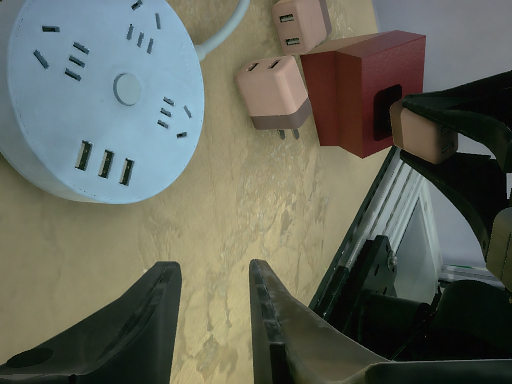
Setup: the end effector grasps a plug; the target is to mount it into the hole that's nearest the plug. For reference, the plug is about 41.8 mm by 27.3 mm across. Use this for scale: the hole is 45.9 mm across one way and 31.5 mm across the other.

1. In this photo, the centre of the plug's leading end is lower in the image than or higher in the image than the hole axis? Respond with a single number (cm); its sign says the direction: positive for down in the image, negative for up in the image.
-0.03
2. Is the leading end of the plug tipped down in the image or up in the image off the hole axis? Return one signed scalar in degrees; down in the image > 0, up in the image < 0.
-1
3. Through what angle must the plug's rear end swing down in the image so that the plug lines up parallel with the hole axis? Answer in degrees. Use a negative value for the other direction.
-1
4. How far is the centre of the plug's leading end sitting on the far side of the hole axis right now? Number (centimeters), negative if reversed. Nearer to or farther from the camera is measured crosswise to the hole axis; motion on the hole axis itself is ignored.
-0.03
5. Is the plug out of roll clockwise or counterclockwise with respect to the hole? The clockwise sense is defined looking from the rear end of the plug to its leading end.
Counterclockwise
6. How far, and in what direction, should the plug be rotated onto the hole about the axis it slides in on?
11 degrees clockwise
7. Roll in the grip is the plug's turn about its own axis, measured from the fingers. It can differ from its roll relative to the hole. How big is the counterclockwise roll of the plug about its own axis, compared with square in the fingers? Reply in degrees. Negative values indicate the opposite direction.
10
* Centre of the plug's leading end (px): (388, 113)
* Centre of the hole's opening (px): (387, 113)
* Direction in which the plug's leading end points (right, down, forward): [-0.49, -0.44, 0.76]
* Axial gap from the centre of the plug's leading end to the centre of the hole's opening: 0.11 cm
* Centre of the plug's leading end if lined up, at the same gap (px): (388, 113)
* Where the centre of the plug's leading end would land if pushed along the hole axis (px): (387, 112)
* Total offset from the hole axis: 0.05 cm
